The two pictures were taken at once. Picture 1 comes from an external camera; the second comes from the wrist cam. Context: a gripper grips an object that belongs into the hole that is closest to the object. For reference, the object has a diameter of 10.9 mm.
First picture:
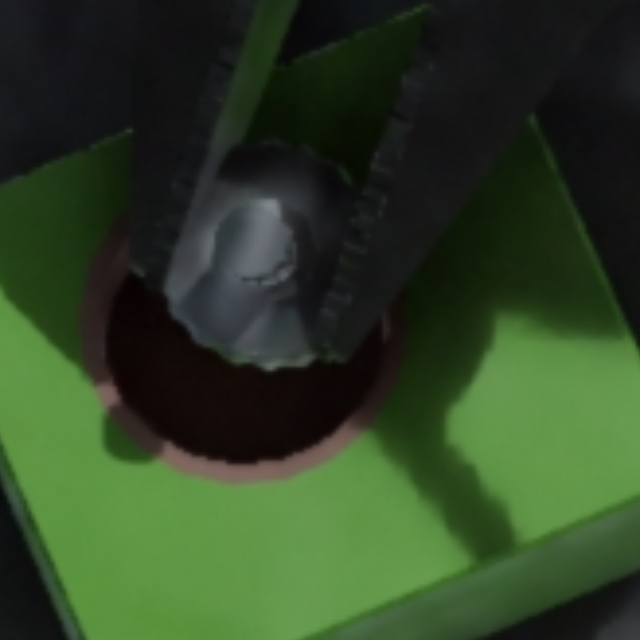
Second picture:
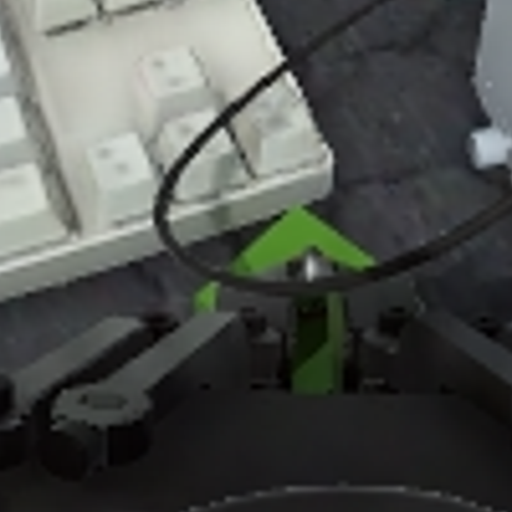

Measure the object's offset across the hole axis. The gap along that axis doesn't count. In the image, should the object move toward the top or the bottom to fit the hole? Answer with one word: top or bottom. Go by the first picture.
bottom

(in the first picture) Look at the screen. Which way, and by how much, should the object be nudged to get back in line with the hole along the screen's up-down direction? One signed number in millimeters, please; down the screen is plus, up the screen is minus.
+2.5 mm

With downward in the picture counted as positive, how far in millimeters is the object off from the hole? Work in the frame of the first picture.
-2.5 mm

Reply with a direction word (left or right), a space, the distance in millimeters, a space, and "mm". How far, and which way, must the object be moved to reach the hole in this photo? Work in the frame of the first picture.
left 1.6 mm

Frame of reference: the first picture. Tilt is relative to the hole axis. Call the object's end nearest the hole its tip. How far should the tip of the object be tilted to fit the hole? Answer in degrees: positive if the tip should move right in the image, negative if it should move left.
-5°

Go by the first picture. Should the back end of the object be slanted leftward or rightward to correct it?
It should be slanted rightward.

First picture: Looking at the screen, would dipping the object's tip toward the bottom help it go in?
Yes
